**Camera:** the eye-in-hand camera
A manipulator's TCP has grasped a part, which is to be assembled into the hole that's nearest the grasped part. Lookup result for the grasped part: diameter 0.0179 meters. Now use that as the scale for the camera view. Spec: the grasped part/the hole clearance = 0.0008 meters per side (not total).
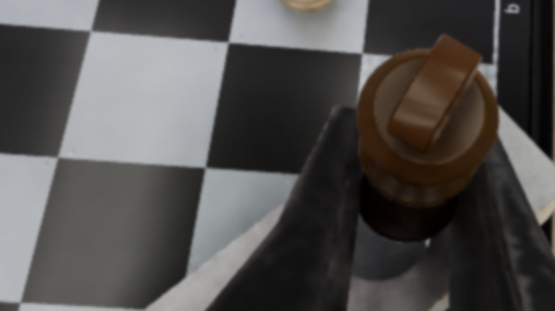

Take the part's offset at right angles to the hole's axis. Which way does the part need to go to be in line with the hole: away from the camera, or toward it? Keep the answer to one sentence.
It needs to go toward the camera.
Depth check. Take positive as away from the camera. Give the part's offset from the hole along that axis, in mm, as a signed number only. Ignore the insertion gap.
+2.9
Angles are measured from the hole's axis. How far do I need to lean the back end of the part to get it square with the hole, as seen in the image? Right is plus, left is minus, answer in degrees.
-3°
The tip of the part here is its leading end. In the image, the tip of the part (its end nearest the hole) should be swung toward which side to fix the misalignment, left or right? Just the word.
right
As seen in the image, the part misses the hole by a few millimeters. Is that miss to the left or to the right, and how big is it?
To the right, 5.4 mm
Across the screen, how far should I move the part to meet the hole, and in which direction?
5.4 mm to the left
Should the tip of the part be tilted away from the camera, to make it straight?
No
